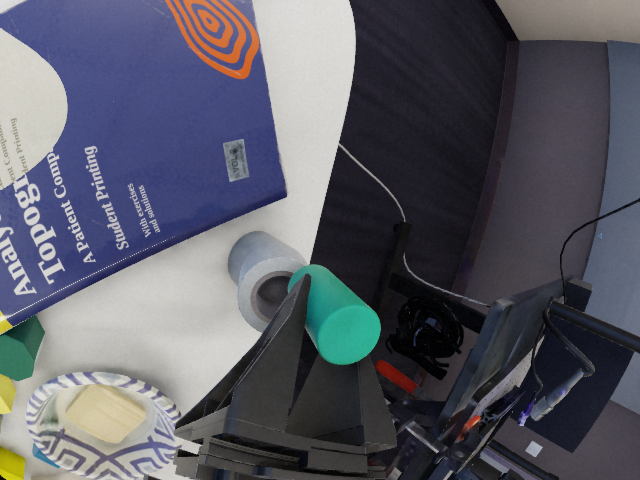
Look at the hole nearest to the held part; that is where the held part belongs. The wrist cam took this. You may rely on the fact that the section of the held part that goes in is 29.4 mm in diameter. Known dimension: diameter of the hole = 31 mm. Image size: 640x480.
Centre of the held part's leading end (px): [311, 287]
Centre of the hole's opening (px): [280, 299]
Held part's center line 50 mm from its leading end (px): [342, 324]
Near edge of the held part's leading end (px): [303, 265]
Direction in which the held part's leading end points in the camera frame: [-0.30, -0.19, 0.94]
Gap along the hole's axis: 10.9 mm
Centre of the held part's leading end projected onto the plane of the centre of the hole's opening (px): [308, 281]
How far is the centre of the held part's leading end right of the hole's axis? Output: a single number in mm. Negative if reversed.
20.3
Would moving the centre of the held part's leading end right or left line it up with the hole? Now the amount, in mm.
Left, 20.3 mm
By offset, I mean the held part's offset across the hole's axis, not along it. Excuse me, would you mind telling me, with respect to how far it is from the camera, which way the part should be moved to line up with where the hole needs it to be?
Farther from the camera
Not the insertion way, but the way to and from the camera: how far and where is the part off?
4.0 mm too close to the camera
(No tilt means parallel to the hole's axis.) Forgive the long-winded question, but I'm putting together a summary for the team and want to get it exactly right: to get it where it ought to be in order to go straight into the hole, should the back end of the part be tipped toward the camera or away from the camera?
Toward
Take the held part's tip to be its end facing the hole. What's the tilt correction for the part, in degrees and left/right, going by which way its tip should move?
4.4° right
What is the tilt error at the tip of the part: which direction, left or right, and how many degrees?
Left, 4.4°
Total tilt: 4.7 degrees
